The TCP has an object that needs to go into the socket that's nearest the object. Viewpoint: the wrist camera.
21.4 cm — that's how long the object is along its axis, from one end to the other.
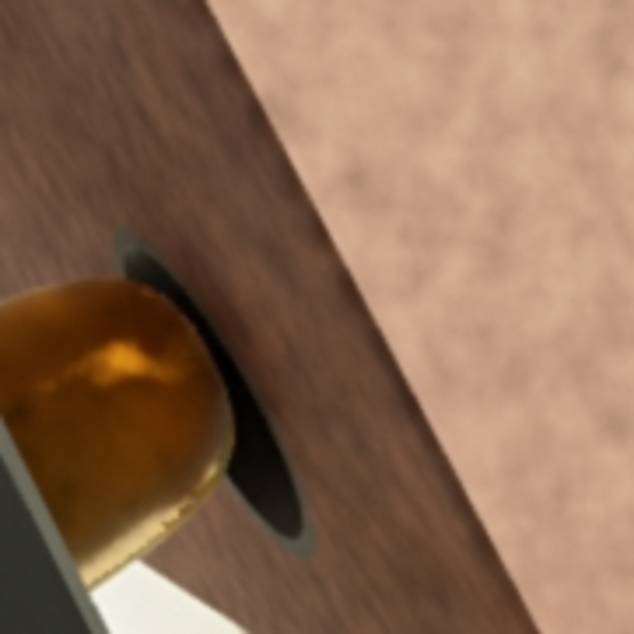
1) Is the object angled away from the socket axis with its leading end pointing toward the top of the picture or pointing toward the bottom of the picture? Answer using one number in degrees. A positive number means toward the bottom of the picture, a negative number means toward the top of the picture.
0.9
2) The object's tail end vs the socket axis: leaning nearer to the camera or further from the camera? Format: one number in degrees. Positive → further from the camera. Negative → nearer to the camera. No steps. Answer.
1.1
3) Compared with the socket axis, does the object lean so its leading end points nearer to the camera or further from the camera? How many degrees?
Nearer, 1.1°
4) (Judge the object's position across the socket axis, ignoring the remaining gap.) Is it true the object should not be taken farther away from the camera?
No
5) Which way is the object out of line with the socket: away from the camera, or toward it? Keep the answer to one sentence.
It is out of line toward the camera.
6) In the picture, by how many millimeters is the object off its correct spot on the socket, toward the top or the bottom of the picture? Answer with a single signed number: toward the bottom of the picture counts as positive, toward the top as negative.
-2.6 mm
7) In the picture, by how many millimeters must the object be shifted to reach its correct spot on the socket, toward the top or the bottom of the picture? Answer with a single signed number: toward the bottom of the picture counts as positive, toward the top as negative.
+2.6 mm
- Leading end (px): [202, 356]
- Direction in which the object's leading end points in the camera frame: [0.88, -0.44, 0.14]
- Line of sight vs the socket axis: 77.9°
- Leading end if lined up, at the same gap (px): [201, 396]
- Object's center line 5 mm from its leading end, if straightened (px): [145, 388]
